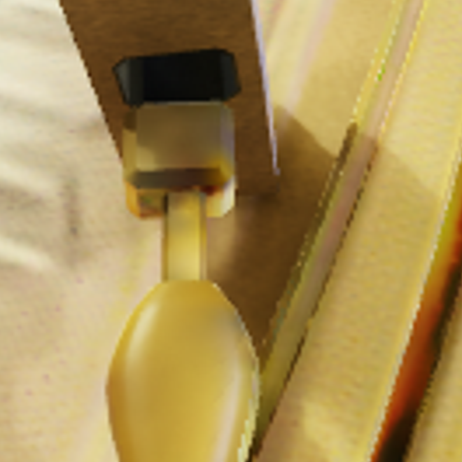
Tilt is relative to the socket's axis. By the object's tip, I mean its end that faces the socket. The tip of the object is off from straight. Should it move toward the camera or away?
toward
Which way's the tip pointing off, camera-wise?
Away from the camera.
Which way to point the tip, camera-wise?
Toward the camera.
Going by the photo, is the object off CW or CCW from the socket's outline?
It's off 7° CW.
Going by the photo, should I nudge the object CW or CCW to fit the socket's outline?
Nudge it 7° CCW.
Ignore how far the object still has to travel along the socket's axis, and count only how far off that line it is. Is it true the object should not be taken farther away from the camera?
Yes
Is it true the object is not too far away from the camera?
No
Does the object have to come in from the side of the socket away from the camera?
Yes
